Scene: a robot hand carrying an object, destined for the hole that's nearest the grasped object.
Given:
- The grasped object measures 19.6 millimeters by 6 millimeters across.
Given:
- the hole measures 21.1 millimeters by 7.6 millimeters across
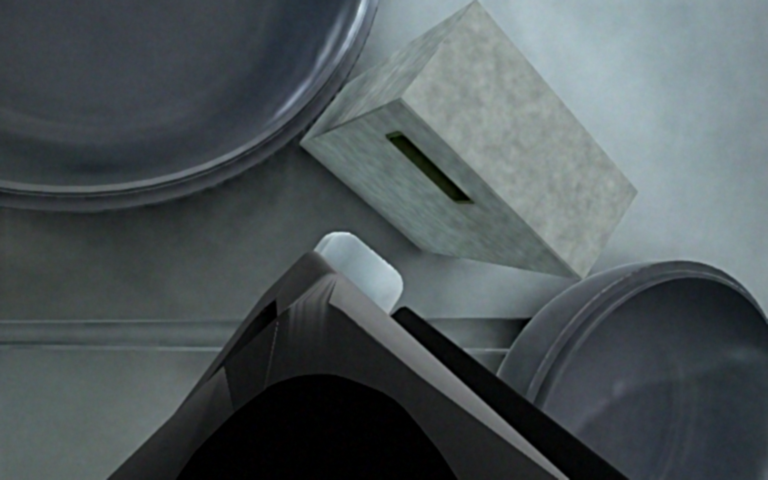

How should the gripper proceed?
Tilt the object's back end 5° away from the viewer, pivoting on its leading end. Then push it straight in.
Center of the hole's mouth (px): [429, 169]
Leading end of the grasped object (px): [371, 253]
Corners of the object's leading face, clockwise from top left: [334, 227], [345, 226], [408, 278], [394, 276]
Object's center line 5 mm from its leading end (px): [358, 273]
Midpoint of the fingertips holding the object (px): [339, 304]
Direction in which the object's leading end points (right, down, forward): [0.54, -0.80, 0.28]
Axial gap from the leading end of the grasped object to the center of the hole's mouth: 22 mm
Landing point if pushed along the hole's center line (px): [431, 170]
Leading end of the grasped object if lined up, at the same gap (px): [369, 252]
